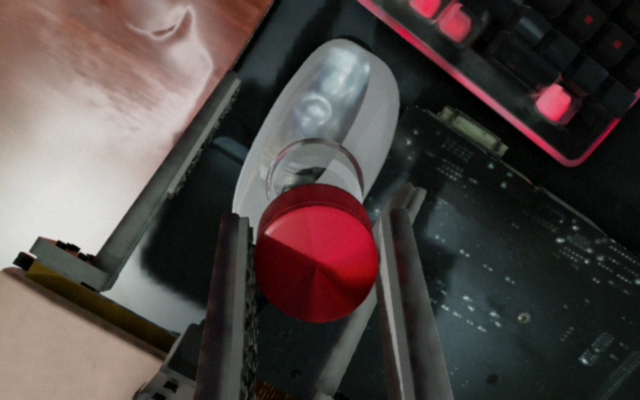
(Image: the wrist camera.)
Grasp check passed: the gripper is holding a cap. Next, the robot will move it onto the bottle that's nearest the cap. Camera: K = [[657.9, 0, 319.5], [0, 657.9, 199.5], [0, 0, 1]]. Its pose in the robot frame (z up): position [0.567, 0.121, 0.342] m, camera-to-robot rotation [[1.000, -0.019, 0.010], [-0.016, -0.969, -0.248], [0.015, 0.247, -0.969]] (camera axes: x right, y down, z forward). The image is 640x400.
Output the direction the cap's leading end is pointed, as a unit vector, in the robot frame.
[0.00, 0.05, -1.00]
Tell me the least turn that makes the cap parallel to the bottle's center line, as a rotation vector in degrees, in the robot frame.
[-3, 0, 0]
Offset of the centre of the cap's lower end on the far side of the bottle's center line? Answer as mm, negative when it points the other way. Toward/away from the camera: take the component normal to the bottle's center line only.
8.3
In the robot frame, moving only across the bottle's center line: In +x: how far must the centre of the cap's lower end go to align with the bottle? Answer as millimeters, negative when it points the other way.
0.3
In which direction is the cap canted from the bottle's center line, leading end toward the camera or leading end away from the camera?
toward
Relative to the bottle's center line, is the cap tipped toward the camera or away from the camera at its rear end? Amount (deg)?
away, 3°
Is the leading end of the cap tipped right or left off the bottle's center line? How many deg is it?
0°
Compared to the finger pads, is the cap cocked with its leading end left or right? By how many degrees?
right, 1°
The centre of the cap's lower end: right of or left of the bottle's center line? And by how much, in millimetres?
left, 0.4 mm
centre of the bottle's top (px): [315, 201]
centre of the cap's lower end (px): [315, 239]
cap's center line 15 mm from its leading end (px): [316, 261]
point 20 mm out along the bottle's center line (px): [316, 223]
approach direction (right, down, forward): [-0.01, -0.25, 0.97]
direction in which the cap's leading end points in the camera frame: [-0.02, -0.30, 0.95]
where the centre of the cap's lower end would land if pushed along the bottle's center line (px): [315, 231]
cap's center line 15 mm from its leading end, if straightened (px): [316, 258]
